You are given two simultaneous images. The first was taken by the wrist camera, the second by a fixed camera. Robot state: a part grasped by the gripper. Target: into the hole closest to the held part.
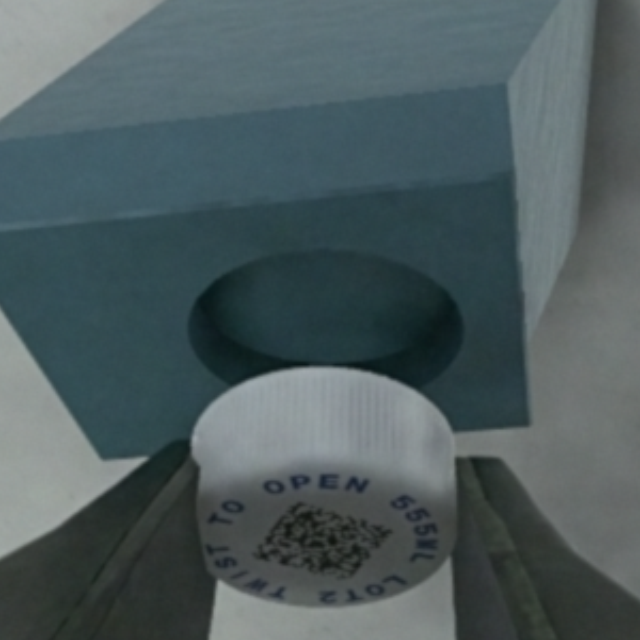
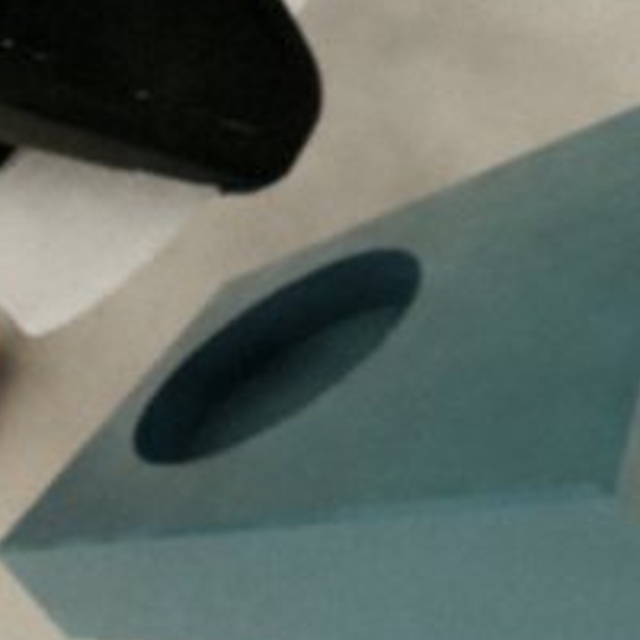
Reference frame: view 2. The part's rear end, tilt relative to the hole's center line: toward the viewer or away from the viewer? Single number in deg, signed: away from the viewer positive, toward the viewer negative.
-5

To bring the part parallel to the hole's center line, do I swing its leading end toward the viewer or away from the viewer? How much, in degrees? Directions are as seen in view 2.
5° toward

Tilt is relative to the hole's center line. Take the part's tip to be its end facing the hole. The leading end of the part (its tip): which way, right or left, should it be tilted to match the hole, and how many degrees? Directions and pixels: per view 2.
Left, 6°

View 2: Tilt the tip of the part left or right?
Left

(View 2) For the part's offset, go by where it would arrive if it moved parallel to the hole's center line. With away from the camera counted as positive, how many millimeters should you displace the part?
2 mm

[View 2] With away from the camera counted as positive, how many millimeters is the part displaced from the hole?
-2 mm
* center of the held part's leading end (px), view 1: (323, 452)
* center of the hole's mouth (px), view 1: (326, 336)
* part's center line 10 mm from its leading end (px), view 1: (322, 524)
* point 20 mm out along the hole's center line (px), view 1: (324, 475)
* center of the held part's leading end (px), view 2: (137, 223)
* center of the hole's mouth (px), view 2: (267, 350)
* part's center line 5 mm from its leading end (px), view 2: (102, 185)
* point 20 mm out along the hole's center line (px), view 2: (155, 194)
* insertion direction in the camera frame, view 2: [0.59, 0.78, 0.20]
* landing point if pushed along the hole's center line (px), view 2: (247, 373)
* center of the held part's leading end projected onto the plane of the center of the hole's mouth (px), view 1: (325, 318)
